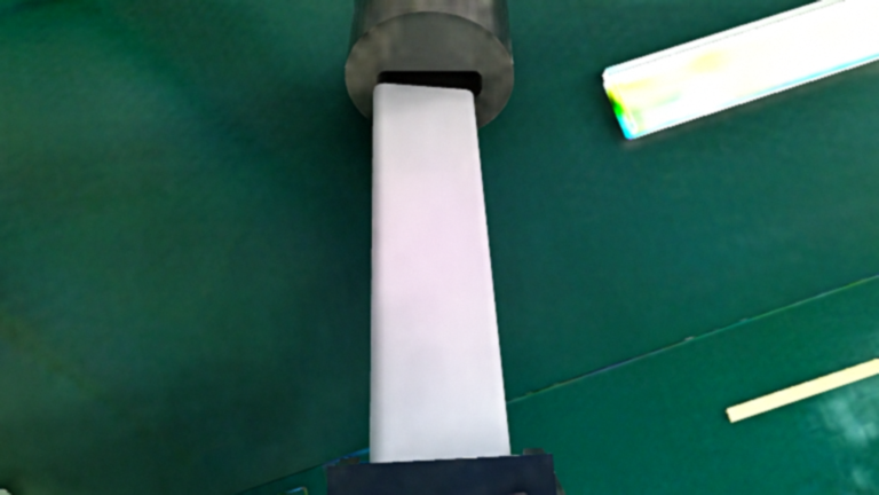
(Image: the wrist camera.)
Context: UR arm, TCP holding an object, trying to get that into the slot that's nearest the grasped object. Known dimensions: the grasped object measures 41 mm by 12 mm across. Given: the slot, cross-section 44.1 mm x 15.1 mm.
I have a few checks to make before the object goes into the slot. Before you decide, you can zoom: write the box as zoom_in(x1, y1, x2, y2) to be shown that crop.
zoom_in(190, 0, 650, 460)
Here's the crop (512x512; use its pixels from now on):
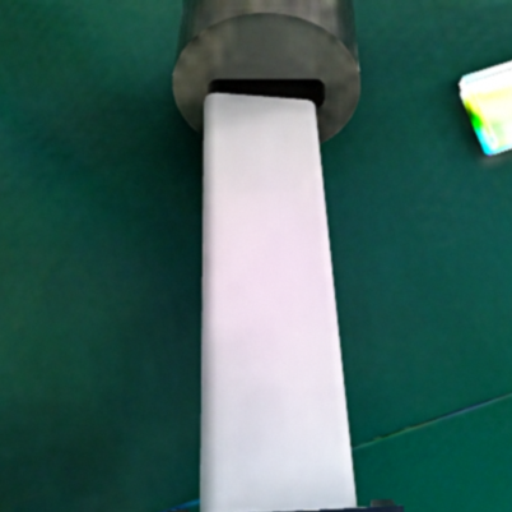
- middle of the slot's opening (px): (266, 94)
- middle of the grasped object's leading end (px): (259, 108)
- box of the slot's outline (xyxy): [207, 78, 325, 109]
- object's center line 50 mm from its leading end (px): (265, 220)
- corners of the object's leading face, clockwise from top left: (205, 91), (317, 100), (310, 123), (203, 115)
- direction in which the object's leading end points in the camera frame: [-0.05, -0.87, 0.49]
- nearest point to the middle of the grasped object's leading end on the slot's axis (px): (266, 108)
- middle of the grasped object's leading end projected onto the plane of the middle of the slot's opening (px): (260, 93)
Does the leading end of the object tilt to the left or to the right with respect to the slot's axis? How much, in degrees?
left, 3°
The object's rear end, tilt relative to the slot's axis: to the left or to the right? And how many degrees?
right, 3°
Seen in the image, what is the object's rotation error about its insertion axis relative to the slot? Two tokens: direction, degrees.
clockwise 9
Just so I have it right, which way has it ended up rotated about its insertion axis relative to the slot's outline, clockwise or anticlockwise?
Clockwise
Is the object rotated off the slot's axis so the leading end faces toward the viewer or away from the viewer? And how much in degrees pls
toward, 1°
